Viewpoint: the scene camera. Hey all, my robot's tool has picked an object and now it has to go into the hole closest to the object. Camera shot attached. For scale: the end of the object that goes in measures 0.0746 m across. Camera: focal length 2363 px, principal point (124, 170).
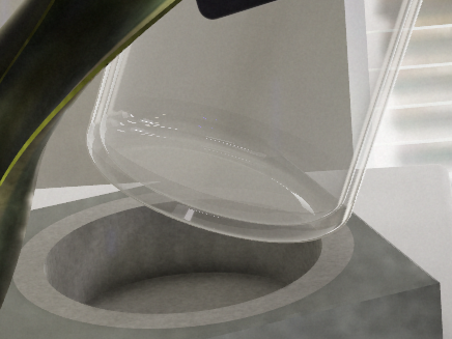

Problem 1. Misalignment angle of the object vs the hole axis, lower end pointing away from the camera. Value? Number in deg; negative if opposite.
-1.7
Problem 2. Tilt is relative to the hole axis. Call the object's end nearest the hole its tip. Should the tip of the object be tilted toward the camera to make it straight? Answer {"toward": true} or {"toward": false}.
{"toward": false}
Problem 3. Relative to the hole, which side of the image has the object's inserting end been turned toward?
Left
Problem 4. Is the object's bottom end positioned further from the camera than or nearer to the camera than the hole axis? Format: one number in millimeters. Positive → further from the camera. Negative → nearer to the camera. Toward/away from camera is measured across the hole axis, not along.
0.7
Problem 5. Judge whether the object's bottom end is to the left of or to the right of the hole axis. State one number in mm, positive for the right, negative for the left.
9.8
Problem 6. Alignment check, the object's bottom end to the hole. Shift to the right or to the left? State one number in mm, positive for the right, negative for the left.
-9.8
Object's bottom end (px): (213, 191)
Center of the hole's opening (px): (182, 253)
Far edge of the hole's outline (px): (178, 200)
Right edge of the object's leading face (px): (335, 222)
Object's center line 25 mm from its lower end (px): (239, 105)
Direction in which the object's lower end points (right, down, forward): [-0.27, 0.91, 0.33]
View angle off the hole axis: 66.4°
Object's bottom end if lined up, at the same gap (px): (176, 195)
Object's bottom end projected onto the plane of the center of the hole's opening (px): (218, 249)
